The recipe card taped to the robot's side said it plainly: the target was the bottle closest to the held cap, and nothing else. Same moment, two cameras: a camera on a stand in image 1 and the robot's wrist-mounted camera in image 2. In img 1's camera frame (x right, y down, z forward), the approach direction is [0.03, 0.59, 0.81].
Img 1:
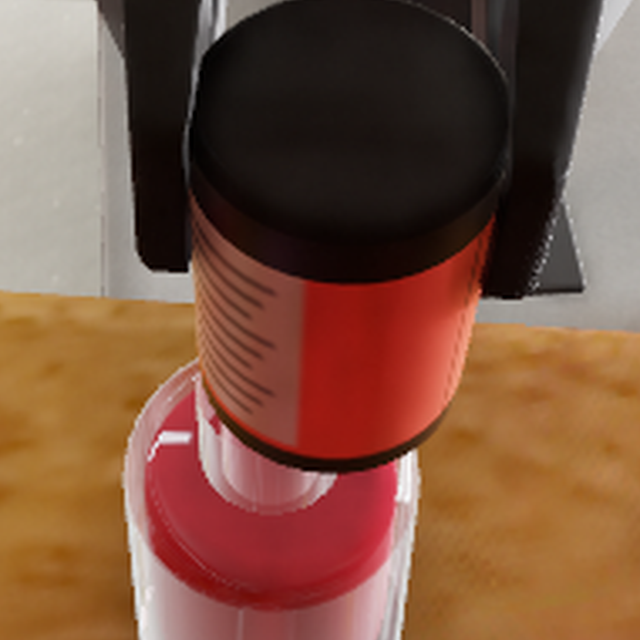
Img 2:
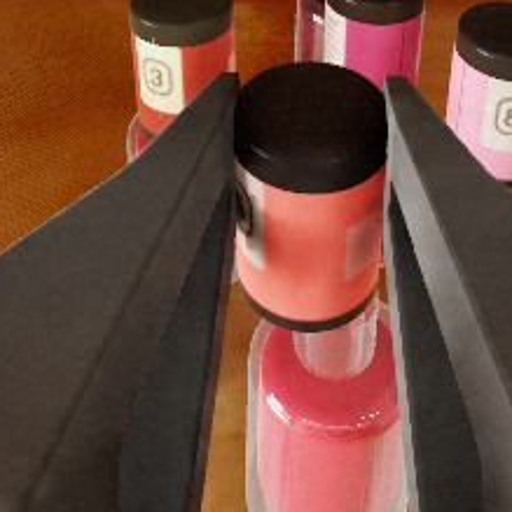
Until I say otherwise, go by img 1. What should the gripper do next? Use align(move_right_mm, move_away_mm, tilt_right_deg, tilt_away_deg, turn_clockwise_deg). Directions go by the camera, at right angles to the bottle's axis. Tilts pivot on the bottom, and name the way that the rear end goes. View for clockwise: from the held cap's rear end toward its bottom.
align(-4.7, -0.1, 0, -1, 0)

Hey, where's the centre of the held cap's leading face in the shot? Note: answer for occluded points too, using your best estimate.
[328, 357]

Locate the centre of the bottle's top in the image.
[271, 386]

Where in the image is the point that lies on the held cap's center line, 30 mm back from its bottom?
[348, 118]

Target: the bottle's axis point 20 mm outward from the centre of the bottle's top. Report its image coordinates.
[273, 251]

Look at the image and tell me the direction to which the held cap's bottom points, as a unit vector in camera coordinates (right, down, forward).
[0.02, 0.60, 0.80]

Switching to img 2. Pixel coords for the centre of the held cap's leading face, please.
[307, 269]

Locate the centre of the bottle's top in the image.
[336, 293]

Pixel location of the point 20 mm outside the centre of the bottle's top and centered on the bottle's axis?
[341, 197]

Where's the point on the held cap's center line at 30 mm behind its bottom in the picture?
[310, 115]

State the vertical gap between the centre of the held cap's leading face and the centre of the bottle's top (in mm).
5.1 mm

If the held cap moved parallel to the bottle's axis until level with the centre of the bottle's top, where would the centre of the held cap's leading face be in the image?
[306, 292]

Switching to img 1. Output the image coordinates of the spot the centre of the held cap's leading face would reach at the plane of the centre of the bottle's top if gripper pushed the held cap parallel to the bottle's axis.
[326, 388]

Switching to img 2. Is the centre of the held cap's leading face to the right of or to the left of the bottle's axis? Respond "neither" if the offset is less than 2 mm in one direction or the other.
Left

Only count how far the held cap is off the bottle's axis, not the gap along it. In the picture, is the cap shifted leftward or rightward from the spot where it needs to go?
It's shifted leftward.
